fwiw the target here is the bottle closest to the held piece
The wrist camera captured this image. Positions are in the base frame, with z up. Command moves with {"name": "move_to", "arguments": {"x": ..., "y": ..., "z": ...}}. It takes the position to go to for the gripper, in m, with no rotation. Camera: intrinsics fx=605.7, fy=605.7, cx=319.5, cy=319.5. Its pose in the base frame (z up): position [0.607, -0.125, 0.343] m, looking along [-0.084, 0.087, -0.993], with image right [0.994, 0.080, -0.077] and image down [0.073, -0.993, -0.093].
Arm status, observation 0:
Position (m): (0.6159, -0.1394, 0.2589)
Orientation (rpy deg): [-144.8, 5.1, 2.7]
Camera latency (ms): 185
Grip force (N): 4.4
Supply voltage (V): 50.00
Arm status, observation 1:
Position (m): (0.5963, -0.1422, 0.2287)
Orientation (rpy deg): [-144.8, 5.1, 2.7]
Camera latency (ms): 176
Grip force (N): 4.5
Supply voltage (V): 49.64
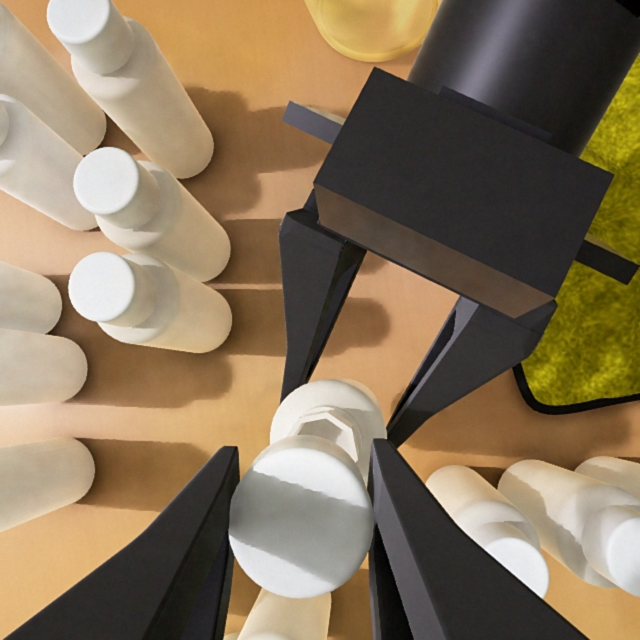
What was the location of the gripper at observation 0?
(0.6159, -0.1394, 0.2589)
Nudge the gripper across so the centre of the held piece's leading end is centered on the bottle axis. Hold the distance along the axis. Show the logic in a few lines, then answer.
Now at (0.5963, -0.1422, 0.2287)
Move by (0.0002, 0.0052, 0.0000)
x: 0.5963 + 0.0002 = 0.5965
y: -0.1422 + 0.0052 = -0.1370
z: 0.2287 + 0.0000 = 0.2287
=> {"name": "move_to", "arguments": {"x": 0.5965, "y": -0.1370, "z": 0.2287}}
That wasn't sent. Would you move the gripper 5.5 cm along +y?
{"name": "move_to", "arguments": {"x": 0.5963, "y": -0.0872, "z": 0.2287}}
